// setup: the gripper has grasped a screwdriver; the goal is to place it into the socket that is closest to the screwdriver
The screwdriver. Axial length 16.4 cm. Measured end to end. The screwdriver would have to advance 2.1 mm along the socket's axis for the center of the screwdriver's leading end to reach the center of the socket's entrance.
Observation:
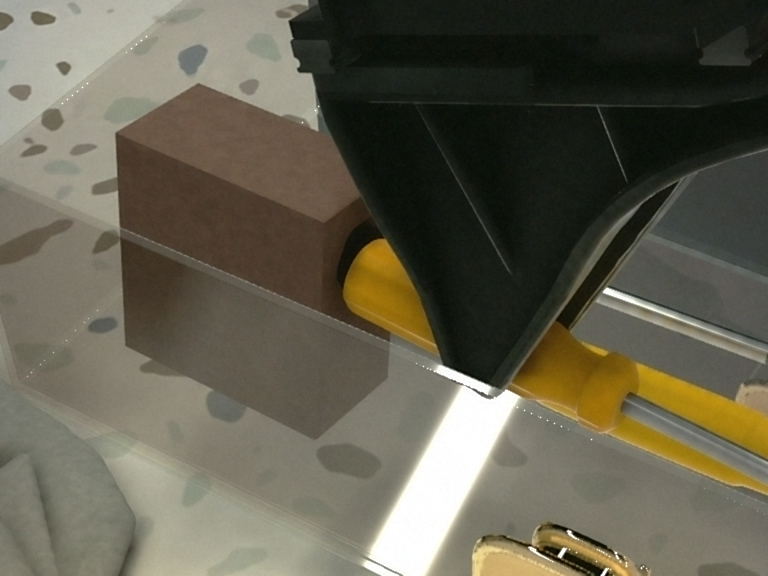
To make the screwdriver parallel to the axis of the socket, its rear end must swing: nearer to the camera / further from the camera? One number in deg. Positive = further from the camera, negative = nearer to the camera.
-2

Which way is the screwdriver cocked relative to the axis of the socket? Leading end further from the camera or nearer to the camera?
nearer

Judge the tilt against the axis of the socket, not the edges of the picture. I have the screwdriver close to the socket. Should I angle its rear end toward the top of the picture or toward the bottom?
Top

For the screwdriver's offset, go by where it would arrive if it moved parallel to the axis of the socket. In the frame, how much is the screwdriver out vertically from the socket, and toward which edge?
3.5 mm, toward the bottom edge
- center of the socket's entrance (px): (361, 254)
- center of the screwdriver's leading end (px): (361, 272)
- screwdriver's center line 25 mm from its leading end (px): (454, 317)
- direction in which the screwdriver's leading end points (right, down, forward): [-0.82, -0.40, 0.41]
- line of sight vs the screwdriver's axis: 65 deg
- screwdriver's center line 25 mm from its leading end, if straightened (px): (455, 313)
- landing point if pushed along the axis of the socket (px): (354, 268)
